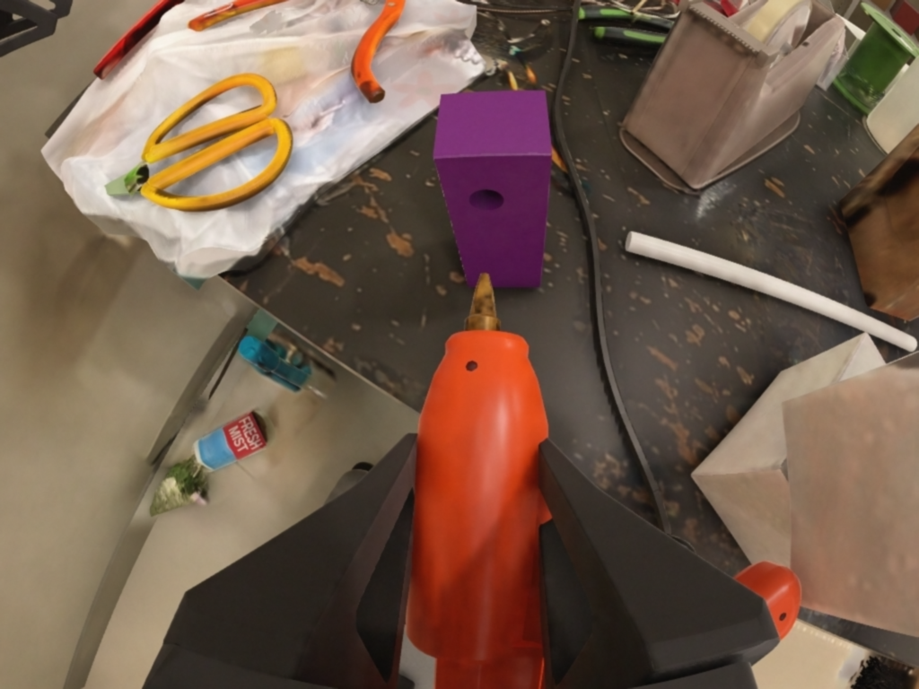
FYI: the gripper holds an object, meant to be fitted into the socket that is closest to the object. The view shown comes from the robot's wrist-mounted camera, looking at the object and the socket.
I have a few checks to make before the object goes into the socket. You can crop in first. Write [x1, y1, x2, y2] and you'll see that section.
[340, 130, 630, 420]
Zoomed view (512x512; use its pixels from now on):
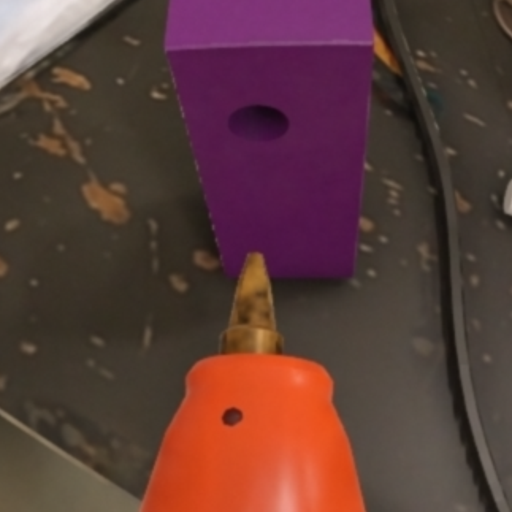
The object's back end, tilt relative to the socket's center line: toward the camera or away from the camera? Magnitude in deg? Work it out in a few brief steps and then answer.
Leading end at (255, 255)
30 mm back along its center line: (247, 438)
If it were straight, that would be at (248, 435)
The difference has a component of 3.4 px away from the camera
At about 1.47 px/mm, that's 3.4 / 1.47 = 2.3 mm
Its back end leans asin(2.3 / 30) = 4° that way, so its leading end points toward the camera
Final answer: away, 4°
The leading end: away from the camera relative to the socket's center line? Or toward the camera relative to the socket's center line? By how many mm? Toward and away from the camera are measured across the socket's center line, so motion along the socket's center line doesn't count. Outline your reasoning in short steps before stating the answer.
Leading end at (255, 255), socket at (258, 124)
Gap along the axis ≈ 28.5 mm
Pushed straight in, it lands at (259, 115)
Its miss has a component of 8.1 px toward the camera
Scale that way ≈ 3.26 px/mm
Offset = 8.1 / 3.26 = 2.5 mm
Final answer: toward, 2.5 mm
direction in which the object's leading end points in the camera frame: [0.06, -0.97, 0.22]
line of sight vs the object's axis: 68°
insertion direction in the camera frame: [0.05, -0.95, 0.30]
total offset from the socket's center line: 2.5 mm
